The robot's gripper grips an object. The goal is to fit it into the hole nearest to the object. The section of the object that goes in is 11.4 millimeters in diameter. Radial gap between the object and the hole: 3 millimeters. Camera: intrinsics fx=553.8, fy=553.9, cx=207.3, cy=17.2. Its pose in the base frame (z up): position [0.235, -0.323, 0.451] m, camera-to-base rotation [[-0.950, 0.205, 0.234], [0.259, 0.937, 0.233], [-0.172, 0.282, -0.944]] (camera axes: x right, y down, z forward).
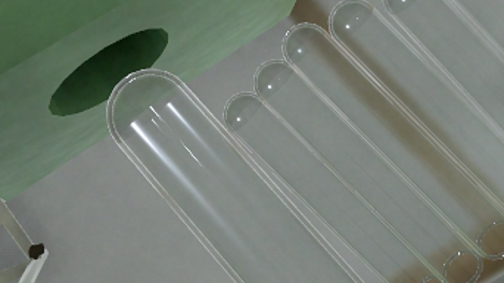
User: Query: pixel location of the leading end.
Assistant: (122, 80)
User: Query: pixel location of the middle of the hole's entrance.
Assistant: (111, 73)
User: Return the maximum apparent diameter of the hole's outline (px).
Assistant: 141 px
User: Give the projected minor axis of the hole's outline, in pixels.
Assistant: 45 px
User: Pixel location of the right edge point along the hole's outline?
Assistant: (168, 34)
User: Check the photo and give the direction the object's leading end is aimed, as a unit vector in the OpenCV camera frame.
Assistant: [-0.68, -0.72, 0.18]
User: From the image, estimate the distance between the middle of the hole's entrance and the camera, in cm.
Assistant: 7.1 cm
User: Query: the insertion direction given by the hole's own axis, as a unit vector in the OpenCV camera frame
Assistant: [-0.59, -0.75, 0.31]
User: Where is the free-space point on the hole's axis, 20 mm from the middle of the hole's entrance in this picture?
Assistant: (204, 209)
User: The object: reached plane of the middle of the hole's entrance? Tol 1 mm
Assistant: yes
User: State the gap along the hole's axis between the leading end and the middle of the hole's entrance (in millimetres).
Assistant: 0.8 mm
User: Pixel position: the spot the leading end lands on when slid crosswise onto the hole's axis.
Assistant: (114, 78)
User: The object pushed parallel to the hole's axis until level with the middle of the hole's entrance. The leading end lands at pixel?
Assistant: (119, 75)
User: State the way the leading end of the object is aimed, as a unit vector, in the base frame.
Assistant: [0.54, -0.80, -0.25]
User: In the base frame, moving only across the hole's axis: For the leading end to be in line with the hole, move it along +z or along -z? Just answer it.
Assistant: +z
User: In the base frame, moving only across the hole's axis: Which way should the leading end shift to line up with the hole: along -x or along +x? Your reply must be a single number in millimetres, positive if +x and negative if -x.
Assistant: -0.2
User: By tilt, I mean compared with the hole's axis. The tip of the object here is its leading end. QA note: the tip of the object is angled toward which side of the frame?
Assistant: Left
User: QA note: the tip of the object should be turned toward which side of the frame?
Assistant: Right
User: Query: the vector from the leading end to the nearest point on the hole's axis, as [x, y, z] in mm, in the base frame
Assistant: [-0.2, -1.2, 2.2]
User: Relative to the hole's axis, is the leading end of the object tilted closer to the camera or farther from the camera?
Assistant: closer
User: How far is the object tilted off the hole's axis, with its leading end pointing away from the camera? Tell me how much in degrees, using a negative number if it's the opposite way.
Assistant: -7
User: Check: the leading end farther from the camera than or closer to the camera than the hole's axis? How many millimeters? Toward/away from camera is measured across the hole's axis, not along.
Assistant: farther, 2.5 mm
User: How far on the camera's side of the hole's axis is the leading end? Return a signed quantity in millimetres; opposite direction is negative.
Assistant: -2.5
